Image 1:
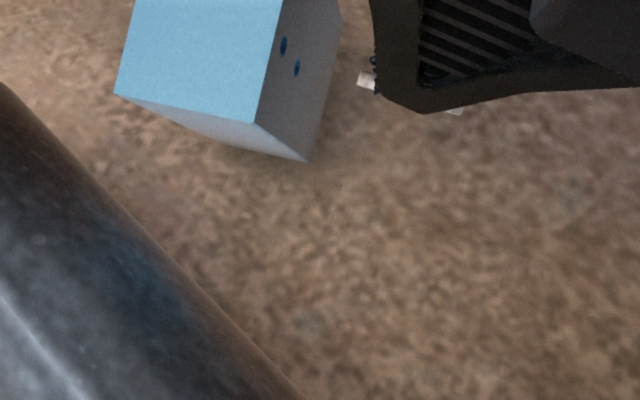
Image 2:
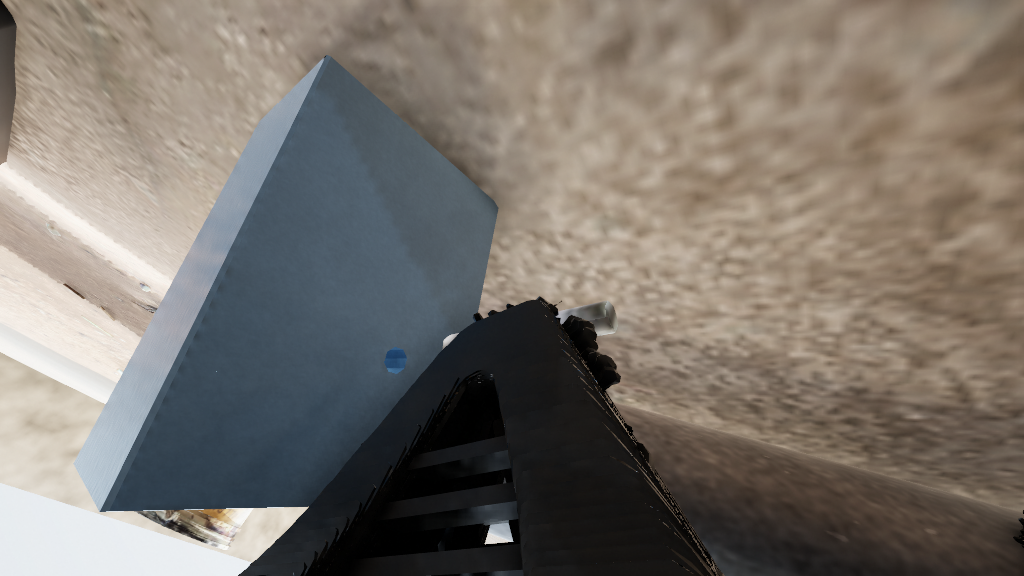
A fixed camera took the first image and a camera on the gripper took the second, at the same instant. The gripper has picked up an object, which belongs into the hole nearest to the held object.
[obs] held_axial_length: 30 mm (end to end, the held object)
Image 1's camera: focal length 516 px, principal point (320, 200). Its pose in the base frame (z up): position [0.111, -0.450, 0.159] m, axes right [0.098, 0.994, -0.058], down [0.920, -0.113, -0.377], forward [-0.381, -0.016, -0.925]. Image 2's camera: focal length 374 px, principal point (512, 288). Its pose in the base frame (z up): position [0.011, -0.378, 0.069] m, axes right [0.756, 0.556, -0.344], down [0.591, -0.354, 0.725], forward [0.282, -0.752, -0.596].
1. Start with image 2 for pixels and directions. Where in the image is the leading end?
(450, 348)
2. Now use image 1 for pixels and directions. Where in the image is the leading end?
(358, 76)
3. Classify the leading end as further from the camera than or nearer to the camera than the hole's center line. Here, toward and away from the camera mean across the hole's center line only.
Further
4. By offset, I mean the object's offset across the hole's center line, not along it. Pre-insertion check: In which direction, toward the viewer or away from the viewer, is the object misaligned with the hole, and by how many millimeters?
Away from the viewer, 2.1 mm
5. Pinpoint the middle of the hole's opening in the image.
(297, 67)
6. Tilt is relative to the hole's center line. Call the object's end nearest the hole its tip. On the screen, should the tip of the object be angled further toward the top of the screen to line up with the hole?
No
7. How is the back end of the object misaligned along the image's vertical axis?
Tilted down
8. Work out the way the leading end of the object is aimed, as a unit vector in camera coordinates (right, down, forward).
[-0.96, -0.29, 0.00]
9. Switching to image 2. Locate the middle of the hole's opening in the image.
(395, 360)
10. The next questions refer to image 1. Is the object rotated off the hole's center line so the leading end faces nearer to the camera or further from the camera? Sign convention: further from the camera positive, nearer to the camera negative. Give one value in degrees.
-7
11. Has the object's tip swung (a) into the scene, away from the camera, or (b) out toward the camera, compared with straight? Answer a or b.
b
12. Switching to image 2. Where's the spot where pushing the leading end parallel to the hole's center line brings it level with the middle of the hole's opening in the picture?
(393, 349)
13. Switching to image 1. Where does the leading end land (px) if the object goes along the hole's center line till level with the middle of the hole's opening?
(299, 65)
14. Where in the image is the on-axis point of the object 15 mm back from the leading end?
(410, 92)
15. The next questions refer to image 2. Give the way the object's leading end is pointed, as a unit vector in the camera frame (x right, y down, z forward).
[-0.84, 0.23, 0.49]
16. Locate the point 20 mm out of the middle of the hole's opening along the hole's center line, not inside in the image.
(466, 360)
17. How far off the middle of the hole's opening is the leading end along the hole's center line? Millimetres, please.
16.8 mm
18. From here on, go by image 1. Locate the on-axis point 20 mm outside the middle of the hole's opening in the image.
(368, 81)
